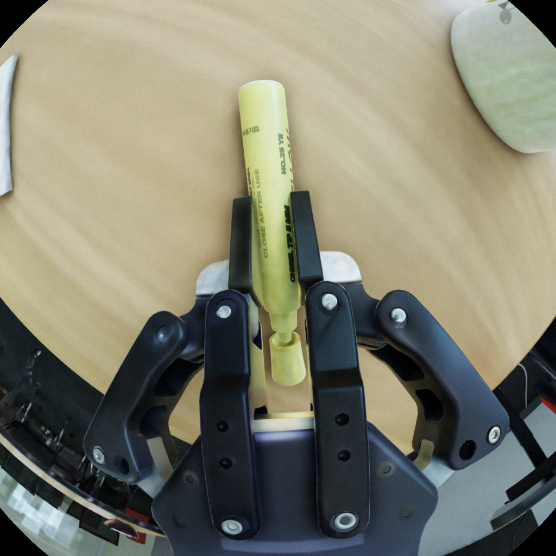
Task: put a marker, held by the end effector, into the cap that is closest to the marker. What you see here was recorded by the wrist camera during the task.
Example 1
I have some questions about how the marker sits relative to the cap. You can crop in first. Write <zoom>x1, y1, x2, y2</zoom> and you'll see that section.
<zoom>220, 270, 340, 390</zoom>
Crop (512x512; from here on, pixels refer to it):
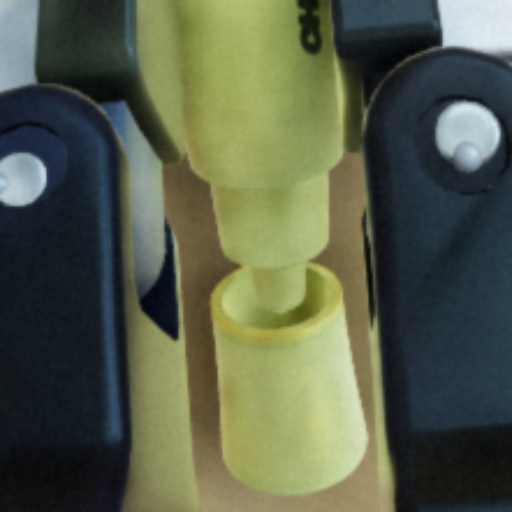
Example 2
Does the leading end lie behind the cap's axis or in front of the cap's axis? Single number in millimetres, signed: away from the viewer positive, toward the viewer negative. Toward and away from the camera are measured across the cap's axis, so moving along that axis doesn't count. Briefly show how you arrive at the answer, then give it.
Leading end at [282, 313], cap at [275, 295]
Gap along the axis ≈ 2.6 mm
Pushed straight in, it lands at [284, 331]
Its miss has a component of 37.0 px toward the viewer
Scale that way ≈ 5.35 px/mm
Offset = 37.0 / 5.35 = 6.9 mm
=> -6.9
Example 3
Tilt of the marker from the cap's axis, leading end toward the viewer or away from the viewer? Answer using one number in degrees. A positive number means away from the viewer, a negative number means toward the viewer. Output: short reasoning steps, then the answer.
If it were straight, the marker would be seen about 52° from end-on
It's seen about 57° from end-on
Its rear end leans 57 - 52 = 5° away from the viewer, so its leading end points toward the viewer
=> -5
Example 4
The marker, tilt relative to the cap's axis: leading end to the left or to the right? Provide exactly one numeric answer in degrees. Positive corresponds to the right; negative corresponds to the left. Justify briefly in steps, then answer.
Leading end at [282, 313]
30 mm back along its center line: [257, 54]
If it were straight, that would be at [250, 63]
The difference has a component of 7.5 px to the right
At about 10.4 px/mm, that's 7.5 / 10.4 = 0.7 mm
Its rear end leans asin(0.7 / 30) = 1° that way, so its leading end points to the left
=> -1
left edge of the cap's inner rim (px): [222, 302]
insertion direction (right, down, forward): [0.11, 0.92, 0.38]
